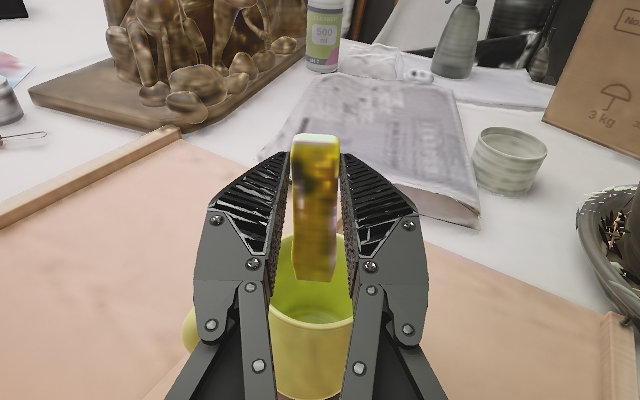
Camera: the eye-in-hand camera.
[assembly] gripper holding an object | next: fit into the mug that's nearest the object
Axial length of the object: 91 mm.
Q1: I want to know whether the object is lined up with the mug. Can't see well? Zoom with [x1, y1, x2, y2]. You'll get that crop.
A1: [200, 140, 460, 400]
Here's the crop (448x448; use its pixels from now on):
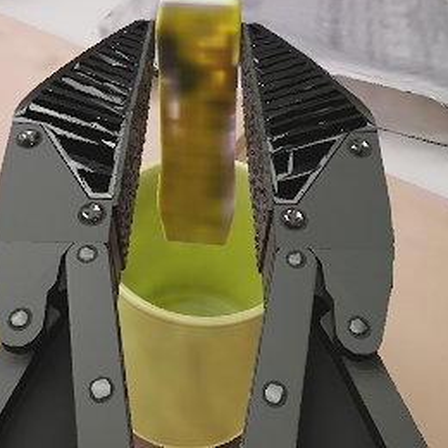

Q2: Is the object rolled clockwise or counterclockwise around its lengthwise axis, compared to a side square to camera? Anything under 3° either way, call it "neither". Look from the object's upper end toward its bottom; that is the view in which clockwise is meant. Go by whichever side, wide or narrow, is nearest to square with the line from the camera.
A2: Clockwise

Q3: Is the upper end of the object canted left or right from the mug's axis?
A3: Left

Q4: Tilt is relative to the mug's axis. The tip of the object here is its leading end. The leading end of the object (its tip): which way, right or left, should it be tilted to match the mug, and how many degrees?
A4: Left, 3°

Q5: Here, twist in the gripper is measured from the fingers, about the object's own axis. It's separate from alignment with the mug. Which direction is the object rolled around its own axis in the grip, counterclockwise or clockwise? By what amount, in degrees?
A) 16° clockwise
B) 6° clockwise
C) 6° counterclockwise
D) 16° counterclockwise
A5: B

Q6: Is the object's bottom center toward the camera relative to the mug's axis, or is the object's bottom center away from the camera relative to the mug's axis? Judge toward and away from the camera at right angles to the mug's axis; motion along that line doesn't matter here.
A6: Toward

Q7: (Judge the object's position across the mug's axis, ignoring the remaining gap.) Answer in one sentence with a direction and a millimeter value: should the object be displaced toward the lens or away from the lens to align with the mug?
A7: It should be displaced 6.4 mm away from the lens.

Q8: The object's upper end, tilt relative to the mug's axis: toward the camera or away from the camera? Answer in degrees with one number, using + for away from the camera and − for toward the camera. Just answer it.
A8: 4

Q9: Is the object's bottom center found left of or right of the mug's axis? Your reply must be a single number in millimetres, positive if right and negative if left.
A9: -2.0

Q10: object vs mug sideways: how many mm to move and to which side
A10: 2.0 mm, right

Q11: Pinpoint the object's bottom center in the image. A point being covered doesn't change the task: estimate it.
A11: (196, 236)

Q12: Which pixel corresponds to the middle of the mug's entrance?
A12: (202, 227)

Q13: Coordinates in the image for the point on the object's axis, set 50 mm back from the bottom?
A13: (197, 122)

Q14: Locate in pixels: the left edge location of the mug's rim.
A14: (102, 218)

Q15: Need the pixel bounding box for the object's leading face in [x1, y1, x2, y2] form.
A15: [163, 224, 229, 248]

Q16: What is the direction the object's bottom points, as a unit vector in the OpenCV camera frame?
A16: [-0.01, 0.82, 0.57]

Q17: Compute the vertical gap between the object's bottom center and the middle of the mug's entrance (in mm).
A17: 2.4 mm

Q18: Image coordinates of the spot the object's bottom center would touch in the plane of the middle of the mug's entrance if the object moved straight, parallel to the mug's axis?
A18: (196, 240)
